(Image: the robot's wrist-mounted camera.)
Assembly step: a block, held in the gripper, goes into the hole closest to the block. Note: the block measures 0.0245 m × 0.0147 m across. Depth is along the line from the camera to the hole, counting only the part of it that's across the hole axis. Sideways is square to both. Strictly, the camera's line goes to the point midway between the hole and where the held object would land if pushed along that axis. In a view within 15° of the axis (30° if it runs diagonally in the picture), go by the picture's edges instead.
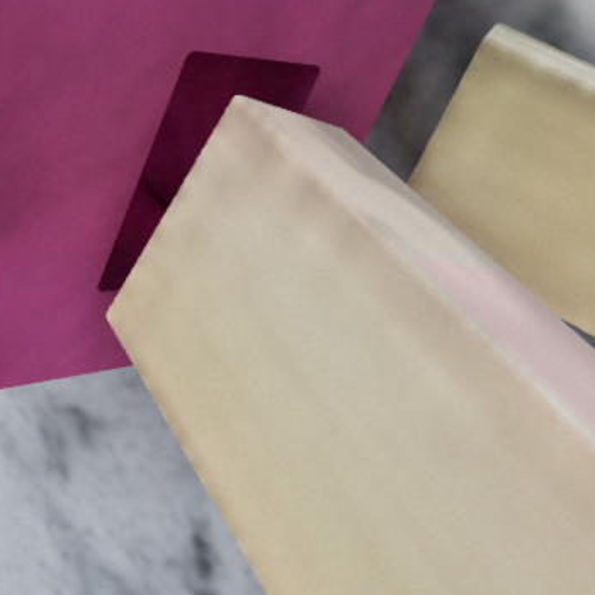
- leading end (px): (224, 219)
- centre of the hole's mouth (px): (209, 179)
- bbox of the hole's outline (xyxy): [95, 50, 322, 292]
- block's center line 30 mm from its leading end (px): (442, 482)
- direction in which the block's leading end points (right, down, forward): [-0.49, -0.52, 0.70]
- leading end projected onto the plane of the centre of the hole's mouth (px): (198, 191)
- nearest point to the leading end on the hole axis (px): (235, 207)
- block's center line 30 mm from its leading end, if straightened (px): (458, 477)
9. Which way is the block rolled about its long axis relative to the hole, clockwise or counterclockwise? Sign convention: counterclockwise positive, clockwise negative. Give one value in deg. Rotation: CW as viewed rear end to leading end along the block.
-9.7
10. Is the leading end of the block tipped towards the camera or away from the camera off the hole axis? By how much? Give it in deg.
away, 2.6 deg
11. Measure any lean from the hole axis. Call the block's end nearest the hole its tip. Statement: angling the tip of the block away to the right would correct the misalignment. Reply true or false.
false
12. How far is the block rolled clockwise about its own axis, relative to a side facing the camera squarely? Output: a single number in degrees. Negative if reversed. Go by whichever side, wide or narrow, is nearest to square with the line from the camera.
-27.8
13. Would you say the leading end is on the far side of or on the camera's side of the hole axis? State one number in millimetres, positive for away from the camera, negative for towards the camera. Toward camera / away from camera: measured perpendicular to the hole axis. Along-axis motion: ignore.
+0.2
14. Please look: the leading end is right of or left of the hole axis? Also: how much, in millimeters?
left, 1.6 mm
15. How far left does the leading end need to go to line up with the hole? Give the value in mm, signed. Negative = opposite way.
-1.6
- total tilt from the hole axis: 3.3 deg
